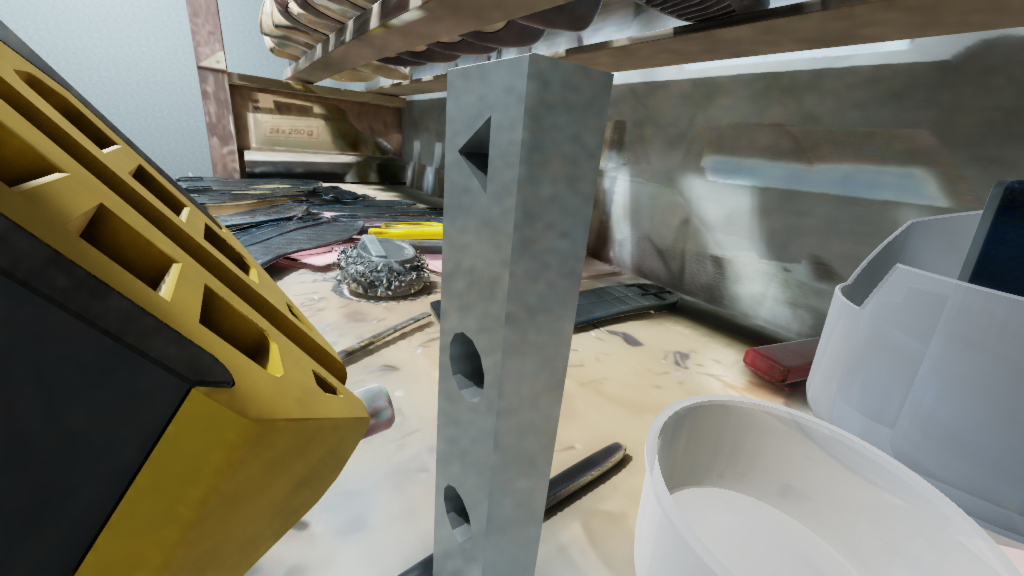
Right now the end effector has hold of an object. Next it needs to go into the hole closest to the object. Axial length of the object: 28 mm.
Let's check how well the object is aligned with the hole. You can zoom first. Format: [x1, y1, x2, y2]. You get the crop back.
[340, 300, 520, 480]
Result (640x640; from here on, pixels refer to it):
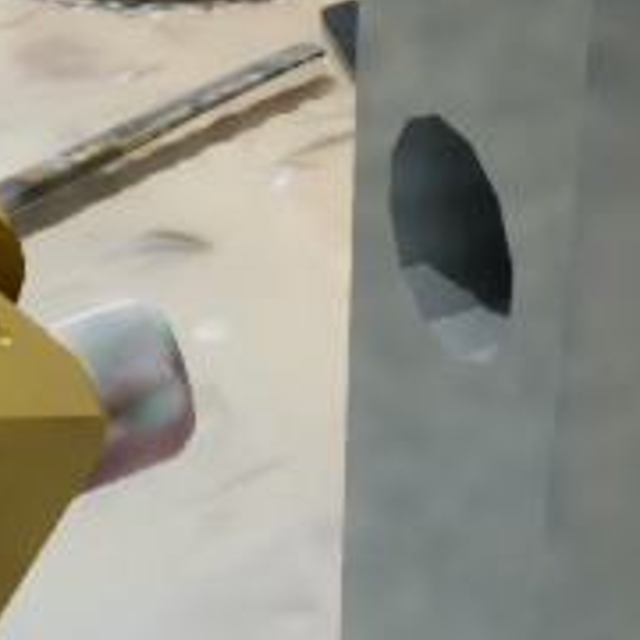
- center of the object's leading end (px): (172, 369)
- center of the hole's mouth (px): (446, 237)
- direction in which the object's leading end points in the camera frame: [0.83, -0.21, 0.52]
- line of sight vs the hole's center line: 64°
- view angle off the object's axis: 79°
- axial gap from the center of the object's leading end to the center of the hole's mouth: 15 mm
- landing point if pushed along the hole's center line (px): (439, 289)

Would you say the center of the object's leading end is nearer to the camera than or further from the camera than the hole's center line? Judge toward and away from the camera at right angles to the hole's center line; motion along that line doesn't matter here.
further

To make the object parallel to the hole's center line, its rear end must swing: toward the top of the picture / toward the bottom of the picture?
up

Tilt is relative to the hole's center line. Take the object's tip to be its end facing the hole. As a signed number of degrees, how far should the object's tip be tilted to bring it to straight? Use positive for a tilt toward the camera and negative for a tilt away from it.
-4°

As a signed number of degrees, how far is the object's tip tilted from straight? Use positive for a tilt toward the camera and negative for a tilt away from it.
+4°

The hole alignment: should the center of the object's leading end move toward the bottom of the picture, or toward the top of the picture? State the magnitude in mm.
up, 3 mm

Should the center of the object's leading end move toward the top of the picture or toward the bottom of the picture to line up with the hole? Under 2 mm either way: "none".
up
